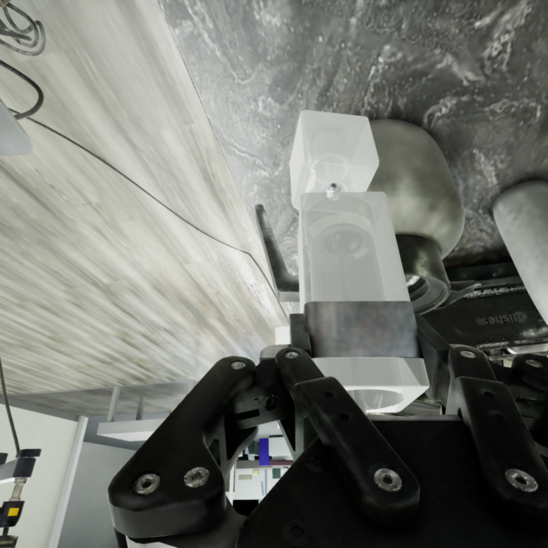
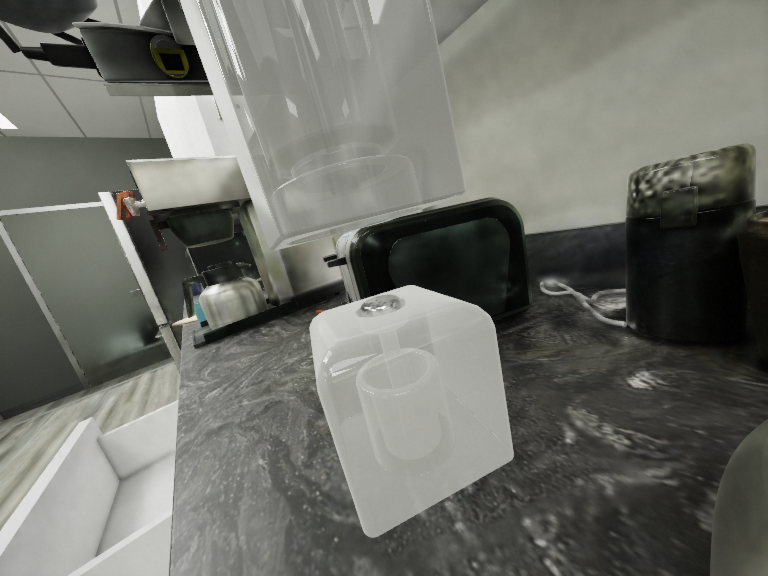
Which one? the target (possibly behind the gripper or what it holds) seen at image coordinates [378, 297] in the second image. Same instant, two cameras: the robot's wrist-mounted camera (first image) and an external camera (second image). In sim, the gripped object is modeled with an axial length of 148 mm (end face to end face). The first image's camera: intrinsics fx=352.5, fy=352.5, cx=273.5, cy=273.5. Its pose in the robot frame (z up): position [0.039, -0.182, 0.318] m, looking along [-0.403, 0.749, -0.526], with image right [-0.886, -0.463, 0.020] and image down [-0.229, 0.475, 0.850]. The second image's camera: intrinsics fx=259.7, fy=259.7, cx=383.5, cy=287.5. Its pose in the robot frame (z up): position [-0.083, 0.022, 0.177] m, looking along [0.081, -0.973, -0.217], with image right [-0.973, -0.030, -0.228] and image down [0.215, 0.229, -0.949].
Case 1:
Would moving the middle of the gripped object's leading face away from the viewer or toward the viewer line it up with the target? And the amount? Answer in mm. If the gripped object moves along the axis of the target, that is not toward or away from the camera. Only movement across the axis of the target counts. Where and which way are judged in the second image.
Toward, 1.8 mm
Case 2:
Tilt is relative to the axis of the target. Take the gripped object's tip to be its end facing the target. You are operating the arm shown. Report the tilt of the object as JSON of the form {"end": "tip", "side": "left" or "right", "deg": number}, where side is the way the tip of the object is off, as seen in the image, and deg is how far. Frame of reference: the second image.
{"end": "tip", "side": "right", "deg": 2}
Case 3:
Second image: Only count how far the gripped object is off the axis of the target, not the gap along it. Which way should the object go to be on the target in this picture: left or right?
right
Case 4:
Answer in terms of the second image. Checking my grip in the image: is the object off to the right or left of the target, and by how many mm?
Left, 1.6 mm
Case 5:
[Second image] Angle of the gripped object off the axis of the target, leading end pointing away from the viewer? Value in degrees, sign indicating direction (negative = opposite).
-1
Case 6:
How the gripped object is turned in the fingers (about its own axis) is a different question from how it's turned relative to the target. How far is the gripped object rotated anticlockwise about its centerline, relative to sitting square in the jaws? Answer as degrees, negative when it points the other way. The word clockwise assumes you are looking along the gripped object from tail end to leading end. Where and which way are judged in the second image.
0
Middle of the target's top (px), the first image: (334, 195)
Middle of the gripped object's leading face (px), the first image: (337, 220)
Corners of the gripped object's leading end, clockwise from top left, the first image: (300, 191), (386, 190), (369, 244), (297, 244)
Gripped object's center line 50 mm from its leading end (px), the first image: (346, 292)
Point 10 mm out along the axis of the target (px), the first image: (336, 207)
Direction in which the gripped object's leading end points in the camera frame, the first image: [0.01, -0.84, 0.55]
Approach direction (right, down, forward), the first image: [-0.02, -0.85, 0.53]
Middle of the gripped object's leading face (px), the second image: (355, 226)
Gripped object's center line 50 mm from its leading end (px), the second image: (300, 32)
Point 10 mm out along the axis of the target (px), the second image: (371, 266)
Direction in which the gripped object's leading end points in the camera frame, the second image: [0.26, 0.94, 0.21]
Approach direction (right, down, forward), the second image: [0.23, 0.95, 0.22]
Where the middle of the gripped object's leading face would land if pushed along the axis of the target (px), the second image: (373, 297)
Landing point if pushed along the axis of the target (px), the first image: (333, 193)
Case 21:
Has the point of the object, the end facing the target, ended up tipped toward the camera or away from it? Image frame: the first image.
Away from it
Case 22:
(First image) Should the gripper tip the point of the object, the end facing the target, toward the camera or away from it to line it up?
Toward the camera
